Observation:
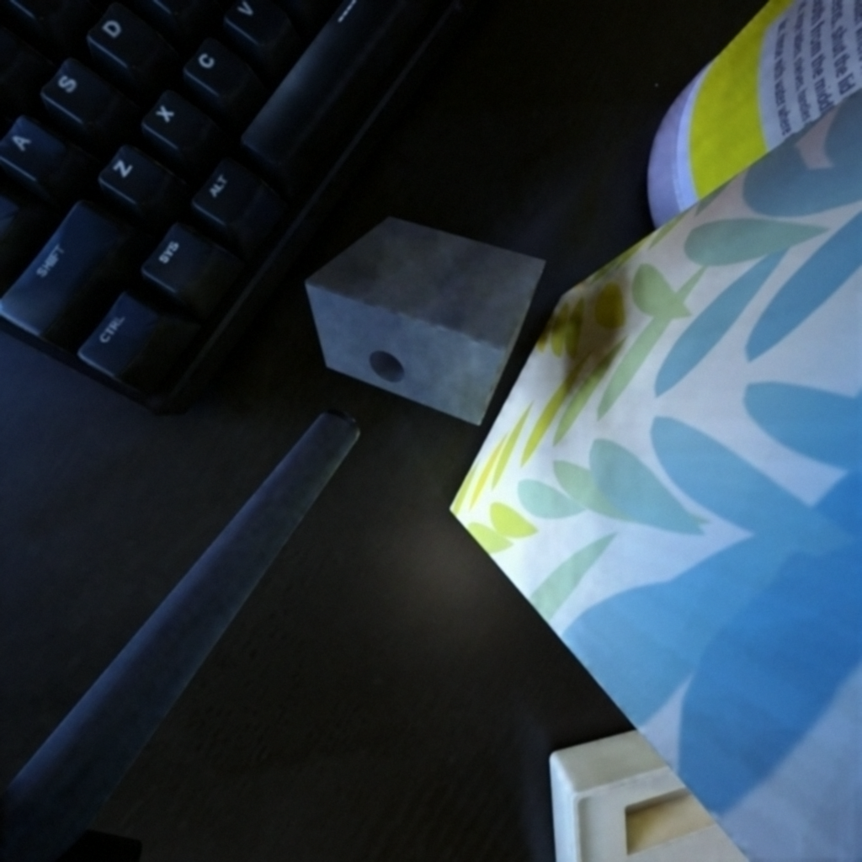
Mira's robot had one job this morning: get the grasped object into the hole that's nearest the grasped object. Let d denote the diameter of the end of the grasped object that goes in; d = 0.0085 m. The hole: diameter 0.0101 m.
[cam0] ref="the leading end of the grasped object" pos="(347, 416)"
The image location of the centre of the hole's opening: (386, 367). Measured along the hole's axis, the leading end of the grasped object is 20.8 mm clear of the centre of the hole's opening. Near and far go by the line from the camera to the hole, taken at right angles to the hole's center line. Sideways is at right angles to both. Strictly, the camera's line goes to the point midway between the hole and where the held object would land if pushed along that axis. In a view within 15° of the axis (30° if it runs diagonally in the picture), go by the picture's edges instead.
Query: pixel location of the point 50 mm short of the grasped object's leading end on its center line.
(111, 725)
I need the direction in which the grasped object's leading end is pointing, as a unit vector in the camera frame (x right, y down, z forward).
[0.36, -0.71, 0.61]
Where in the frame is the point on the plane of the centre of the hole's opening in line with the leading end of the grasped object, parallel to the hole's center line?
(393, 356)
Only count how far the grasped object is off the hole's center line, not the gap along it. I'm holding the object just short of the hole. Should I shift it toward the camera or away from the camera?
I should shift it away from the camera.
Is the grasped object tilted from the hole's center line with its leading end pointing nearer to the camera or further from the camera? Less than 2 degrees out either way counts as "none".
Further
